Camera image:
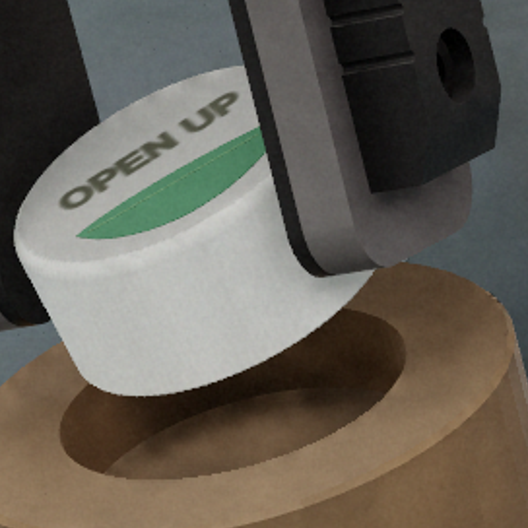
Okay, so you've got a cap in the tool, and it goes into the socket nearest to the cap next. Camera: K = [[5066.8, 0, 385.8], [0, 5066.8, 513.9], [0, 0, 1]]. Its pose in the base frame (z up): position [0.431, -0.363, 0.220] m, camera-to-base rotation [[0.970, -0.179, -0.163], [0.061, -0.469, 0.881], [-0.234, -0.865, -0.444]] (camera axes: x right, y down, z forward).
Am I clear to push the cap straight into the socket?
No. Swing the cap's top 11 deg right and 3 deg away from the camera, pivoting on its leading end. Shift the cap 2.6 mm left and 1.9 mm away from the camera. Then push it straight in.
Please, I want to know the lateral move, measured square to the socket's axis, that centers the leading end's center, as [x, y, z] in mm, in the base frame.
[-2.9, 1.3, 0.0]
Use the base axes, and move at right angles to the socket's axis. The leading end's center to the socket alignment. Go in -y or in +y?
+y
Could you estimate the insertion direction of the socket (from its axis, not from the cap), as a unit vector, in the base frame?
[0.00, 0.00, -1.00]
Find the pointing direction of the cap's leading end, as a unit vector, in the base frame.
[0.18, 0.10, -0.98]
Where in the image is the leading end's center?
[233, 287]
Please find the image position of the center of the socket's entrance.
[232, 390]
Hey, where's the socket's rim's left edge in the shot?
[59, 439]
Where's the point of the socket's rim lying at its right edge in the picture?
[404, 342]
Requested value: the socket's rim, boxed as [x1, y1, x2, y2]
[60, 307, 406, 479]
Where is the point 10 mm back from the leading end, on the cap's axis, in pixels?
[184, 197]
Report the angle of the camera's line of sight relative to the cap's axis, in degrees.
64
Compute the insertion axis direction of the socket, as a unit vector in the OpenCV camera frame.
[0.23, 0.86, 0.44]
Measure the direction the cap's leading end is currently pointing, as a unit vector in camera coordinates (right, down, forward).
[0.41, 0.77, 0.49]
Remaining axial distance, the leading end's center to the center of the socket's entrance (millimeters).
10.4 mm
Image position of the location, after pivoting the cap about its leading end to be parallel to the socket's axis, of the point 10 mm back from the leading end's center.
[205, 186]
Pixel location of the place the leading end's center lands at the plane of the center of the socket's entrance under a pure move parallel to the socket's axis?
[262, 391]
